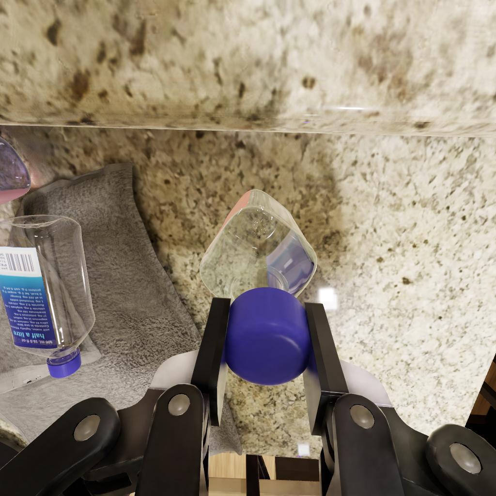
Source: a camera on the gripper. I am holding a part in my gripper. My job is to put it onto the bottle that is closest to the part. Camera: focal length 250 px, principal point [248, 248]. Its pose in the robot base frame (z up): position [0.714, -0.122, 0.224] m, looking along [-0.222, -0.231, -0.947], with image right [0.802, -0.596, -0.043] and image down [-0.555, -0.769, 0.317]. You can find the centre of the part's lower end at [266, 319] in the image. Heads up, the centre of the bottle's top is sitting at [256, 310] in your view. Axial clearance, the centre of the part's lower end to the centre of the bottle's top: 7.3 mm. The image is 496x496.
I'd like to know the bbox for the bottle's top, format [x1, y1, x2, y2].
[227, 283, 286, 335]
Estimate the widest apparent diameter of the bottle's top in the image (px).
59
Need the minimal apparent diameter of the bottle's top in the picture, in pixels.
51
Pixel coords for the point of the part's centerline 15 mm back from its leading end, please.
[266, 348]
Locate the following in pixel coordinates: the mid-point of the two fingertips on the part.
[266, 316]
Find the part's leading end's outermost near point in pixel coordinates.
[266, 286]
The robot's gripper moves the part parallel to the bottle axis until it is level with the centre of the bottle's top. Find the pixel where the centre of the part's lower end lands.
[266, 309]
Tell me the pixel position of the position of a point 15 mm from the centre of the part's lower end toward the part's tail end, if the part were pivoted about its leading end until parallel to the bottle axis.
[267, 344]
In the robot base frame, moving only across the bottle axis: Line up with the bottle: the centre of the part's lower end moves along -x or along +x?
-x
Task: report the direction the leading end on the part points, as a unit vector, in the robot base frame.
[0.09, 0.08, -0.99]
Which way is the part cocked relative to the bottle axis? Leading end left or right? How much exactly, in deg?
1 degree right
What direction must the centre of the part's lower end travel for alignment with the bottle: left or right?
left
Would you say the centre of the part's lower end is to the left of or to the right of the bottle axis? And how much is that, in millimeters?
4.1 mm right
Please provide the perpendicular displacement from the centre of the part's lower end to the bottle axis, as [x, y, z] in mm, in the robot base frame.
[-3.7, 1.9, 0.0]
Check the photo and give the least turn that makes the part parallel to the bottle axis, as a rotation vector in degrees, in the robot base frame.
[-4, 5, 0]
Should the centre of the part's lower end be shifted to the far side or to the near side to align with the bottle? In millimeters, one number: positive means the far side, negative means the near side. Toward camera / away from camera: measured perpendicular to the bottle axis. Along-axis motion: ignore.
0.6
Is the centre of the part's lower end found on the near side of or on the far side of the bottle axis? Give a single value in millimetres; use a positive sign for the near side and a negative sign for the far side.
0.6
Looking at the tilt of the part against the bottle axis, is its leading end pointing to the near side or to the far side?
near side
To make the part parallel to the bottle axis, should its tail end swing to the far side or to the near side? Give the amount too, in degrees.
6 degrees to the near side
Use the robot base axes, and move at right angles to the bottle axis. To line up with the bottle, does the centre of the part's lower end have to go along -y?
no
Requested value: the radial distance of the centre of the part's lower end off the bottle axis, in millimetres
4.1
